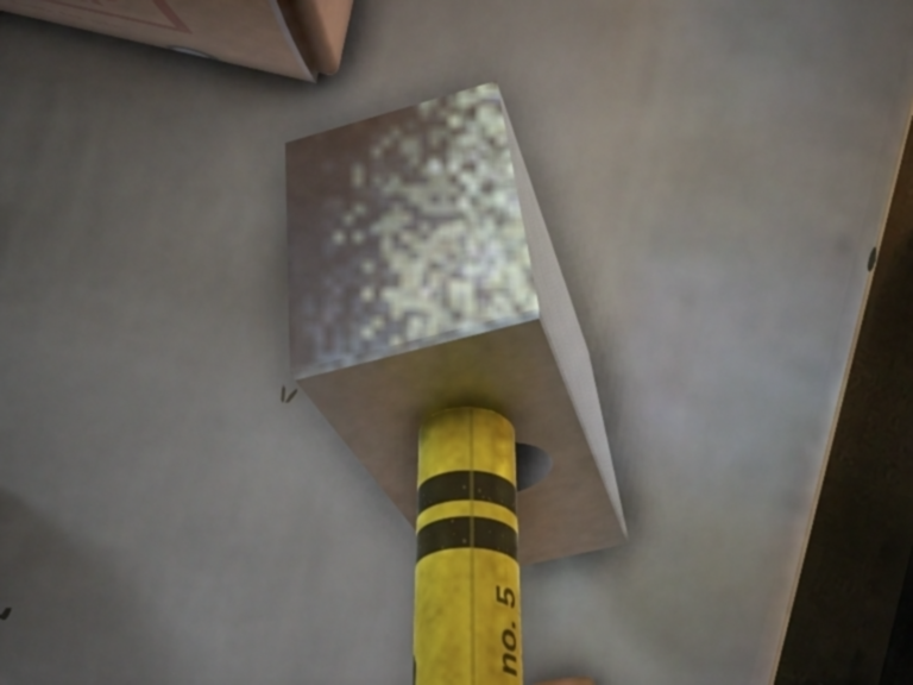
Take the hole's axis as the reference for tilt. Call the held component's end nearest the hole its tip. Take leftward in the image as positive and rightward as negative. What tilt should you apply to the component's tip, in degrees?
6°
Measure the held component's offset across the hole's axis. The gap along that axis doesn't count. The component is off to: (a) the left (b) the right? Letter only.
a
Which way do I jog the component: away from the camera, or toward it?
away
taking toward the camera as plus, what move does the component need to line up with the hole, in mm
-9.3 mm
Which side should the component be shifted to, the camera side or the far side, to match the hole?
The far side, 9.3 mm.
